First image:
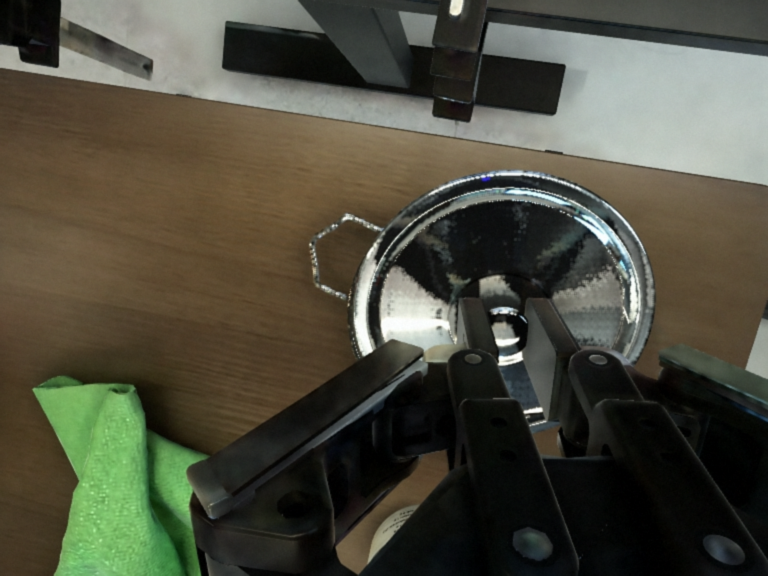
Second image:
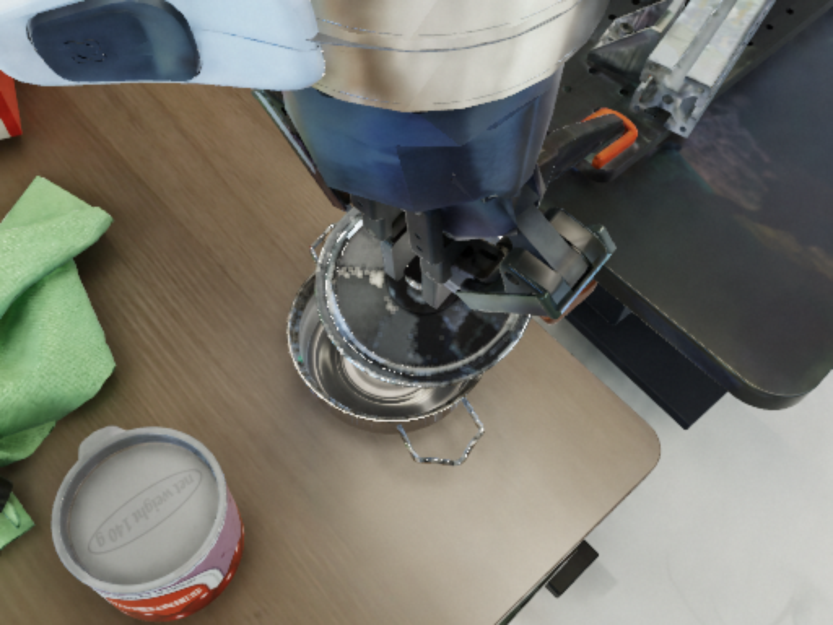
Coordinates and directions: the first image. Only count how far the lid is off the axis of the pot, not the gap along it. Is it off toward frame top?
Yes
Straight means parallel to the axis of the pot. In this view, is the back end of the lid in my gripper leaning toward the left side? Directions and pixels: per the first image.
No
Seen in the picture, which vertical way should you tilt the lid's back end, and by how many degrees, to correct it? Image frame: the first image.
Up, 13°
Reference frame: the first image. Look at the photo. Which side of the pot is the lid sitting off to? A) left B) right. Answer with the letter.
B
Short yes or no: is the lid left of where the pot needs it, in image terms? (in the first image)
No
